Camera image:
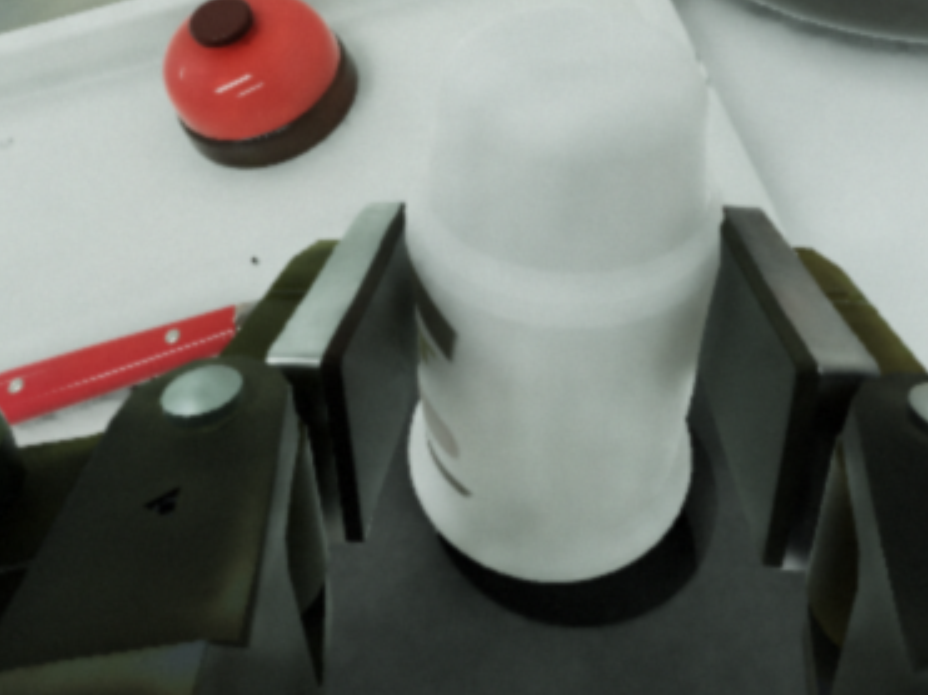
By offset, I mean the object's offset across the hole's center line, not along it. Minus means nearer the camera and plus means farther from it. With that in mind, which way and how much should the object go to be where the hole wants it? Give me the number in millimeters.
-4.1 mm

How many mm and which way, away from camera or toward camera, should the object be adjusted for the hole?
4.1 mm toward the camera.

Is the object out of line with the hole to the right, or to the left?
left
